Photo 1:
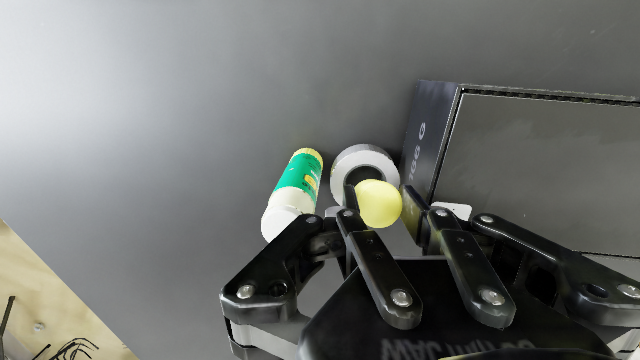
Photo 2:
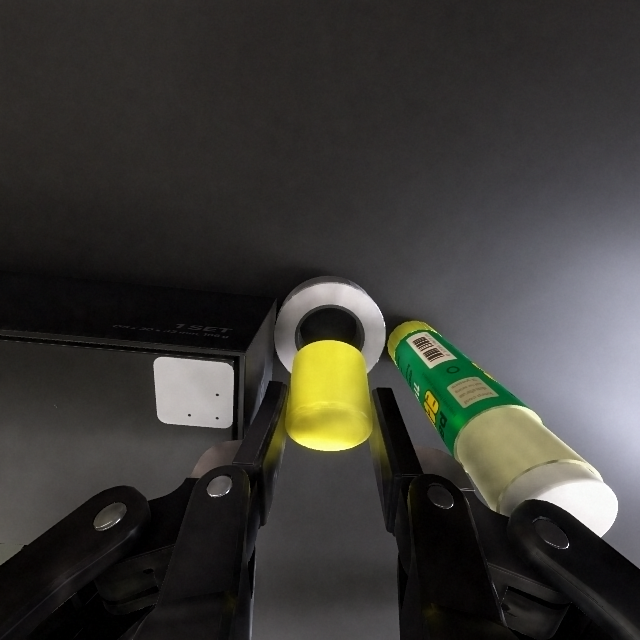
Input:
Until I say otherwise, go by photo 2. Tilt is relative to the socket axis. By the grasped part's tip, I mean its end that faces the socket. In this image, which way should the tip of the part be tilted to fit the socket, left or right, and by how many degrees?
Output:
Left, 5 degrees
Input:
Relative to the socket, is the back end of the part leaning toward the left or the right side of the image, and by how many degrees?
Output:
Toward the left side, 5 degrees
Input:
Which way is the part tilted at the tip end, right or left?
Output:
Right
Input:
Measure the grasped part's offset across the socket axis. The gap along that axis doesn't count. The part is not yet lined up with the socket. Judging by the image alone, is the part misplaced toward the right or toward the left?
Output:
Toward the left
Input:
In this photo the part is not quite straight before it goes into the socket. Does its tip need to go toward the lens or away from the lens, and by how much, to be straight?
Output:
Away from the lens, 21°
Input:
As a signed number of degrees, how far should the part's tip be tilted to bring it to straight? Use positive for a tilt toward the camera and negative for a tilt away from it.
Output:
-21°
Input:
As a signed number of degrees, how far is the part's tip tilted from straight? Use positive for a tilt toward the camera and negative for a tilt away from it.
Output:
+21°
